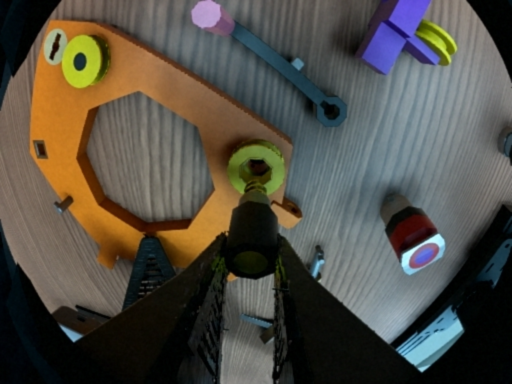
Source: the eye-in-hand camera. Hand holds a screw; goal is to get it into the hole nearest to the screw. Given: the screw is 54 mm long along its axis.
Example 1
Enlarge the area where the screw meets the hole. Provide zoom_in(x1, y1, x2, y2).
zoom_in(190, 130, 310, 250)
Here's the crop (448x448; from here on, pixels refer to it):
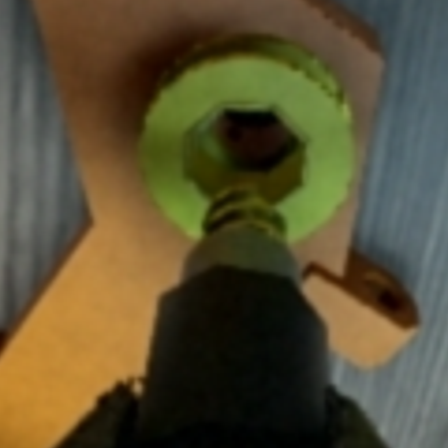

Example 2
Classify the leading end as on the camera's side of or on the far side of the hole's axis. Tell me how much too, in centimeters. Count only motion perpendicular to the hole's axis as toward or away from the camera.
0.31 cm to the far side
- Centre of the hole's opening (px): (246, 160)
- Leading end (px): (245, 216)
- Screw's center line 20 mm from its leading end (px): (239, 297)
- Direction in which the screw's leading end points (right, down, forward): [0.03, -0.54, 0.84]
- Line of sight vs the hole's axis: 27 degrees
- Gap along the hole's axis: 1.16 cm
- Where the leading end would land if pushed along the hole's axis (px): (248, 178)
